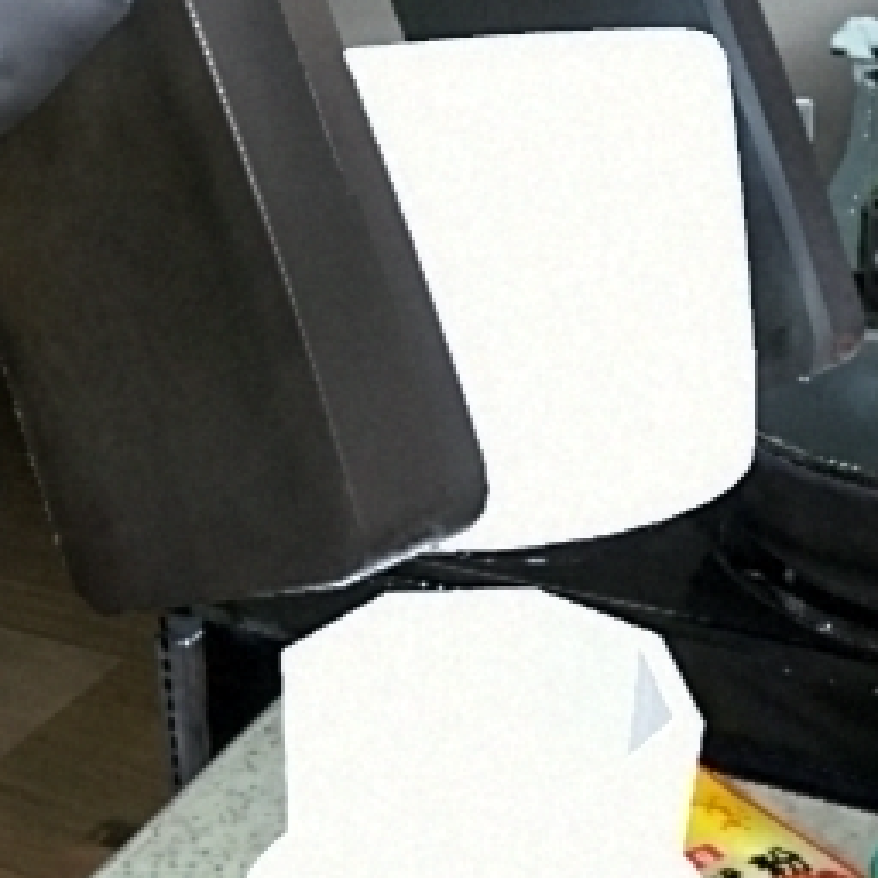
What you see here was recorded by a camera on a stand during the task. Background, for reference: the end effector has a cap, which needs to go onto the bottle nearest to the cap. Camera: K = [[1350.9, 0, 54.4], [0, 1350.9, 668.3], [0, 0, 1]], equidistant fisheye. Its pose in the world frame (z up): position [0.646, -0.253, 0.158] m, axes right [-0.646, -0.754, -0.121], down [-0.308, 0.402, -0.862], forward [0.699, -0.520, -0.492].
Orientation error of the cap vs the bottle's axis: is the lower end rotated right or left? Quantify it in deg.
right, 3 degrees

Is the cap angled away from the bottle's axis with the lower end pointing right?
yes

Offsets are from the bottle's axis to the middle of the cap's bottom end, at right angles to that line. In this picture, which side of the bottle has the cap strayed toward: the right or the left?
It has strayed toward the left.

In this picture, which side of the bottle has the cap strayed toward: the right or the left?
It has strayed toward the left.

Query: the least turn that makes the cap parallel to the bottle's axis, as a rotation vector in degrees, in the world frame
[-2, -5, 0]

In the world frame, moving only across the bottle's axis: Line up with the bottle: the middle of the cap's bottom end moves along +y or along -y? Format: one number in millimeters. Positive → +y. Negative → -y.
-0.3

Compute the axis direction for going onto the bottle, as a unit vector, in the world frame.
[0.00, 0.00, -1.00]

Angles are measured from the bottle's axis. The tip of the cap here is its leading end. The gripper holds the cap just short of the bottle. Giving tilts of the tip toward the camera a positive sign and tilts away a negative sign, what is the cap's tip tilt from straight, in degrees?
+5°

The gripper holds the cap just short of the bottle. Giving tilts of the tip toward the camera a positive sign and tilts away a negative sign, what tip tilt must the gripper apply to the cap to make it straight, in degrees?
-5°

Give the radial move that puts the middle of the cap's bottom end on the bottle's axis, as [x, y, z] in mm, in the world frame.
[-1.8, -0.3, 0.0]

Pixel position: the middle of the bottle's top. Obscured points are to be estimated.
[486, 685]

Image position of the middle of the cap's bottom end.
[462, 456]

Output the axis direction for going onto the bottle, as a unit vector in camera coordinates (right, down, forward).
[0.12, 0.86, 0.49]

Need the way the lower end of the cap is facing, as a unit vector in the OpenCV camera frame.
[0.15, 0.90, 0.40]

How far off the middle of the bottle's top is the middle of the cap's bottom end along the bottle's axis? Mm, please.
14.0 mm

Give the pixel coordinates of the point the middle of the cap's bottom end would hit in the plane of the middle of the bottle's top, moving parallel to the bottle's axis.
[457, 678]

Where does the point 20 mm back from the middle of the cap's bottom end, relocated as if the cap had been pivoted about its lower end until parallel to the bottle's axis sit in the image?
[452, 85]

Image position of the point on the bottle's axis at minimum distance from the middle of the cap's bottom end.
[492, 461]

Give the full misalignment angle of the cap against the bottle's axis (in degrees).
6 degrees
